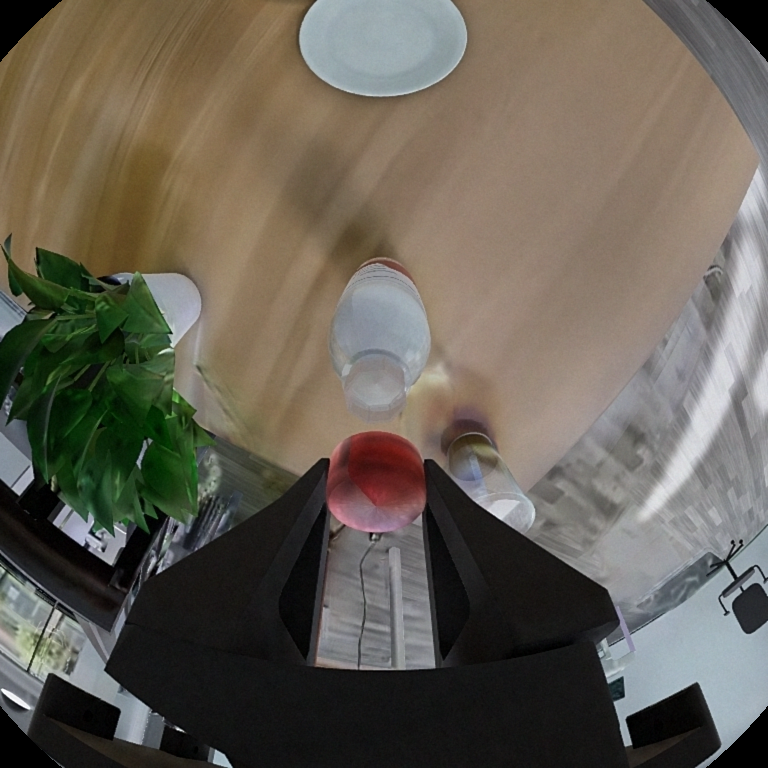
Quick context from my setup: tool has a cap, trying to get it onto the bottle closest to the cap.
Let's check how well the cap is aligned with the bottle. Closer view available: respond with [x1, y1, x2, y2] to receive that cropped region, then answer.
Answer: [260, 340, 510, 590]
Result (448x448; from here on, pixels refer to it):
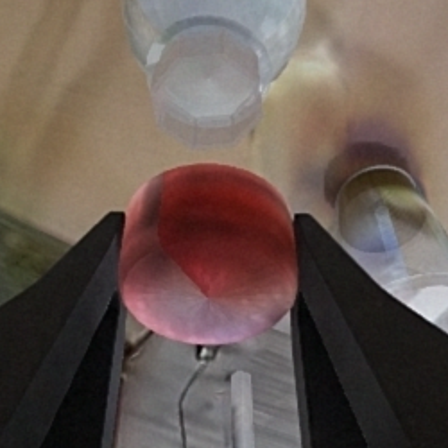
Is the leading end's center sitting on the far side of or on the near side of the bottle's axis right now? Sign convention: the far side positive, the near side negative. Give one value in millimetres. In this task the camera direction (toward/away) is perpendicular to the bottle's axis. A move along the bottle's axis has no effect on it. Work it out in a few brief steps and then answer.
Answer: Leading end at (209, 228), bottle at (206, 104)
Gap along the axis ≈ 34.6 mm
Pushed straight on, it lands at (212, 130)
Its miss has a component of 25.2 px to the far side
Scale that way ≈ 3.62 px/mm
Offset = 25.2 / 3.62 = 7.0 mm
=> +7.0
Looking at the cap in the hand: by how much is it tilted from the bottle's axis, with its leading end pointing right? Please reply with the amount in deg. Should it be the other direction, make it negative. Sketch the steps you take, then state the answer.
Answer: Leading end at (209, 228)
10 mm back along its center line: (209, 267)
If it were straight, that would be at (208, 265)
The difference has a component of 1.1 px right
At about 5.58 px/mm, that's 1.1 / 5.58 = 0.2 mm
Its tail end leans asin(0.2 / 10) = 1° that way, so its leading end points left
=> -1
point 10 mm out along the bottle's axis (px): (205, 127)
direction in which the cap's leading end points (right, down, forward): [-0.01, -0.53, 0.85]
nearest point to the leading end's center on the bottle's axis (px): (201, 199)
